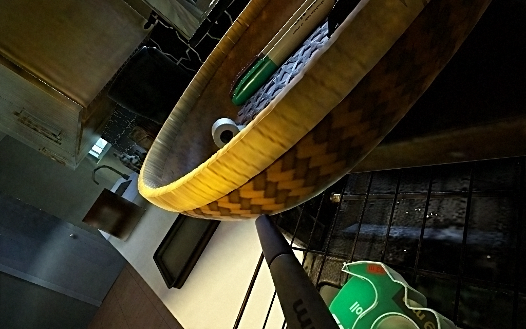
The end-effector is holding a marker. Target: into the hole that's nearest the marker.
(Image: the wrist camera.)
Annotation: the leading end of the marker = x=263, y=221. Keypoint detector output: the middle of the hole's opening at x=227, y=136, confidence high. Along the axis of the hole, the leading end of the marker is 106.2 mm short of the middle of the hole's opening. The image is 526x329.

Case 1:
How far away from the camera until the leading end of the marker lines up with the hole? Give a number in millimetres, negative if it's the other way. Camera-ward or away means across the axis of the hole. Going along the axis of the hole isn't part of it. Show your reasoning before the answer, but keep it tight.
Leading end at x=263, y=221, hole at x=227, y=136
Gap along the axis ≈ 106.2 mm
Pushed straight in, it lands at x=228, y=141
Its miss has a component of 5.4 px away from the camera
Scale that way ≈ 1.34 px/mm
Offset = 5.4 / 1.34 = 4.0 mm
Final answer: -4.0

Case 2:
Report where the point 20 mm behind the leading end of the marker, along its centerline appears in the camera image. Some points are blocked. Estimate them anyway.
x=278, y=254

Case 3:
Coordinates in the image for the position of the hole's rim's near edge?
x=224, y=130

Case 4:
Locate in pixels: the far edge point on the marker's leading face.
x=266, y=228

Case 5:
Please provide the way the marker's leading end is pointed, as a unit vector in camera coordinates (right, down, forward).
[-0.26, -0.39, 0.88]

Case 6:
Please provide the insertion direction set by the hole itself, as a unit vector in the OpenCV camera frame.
[-0.23, -0.36, 0.90]
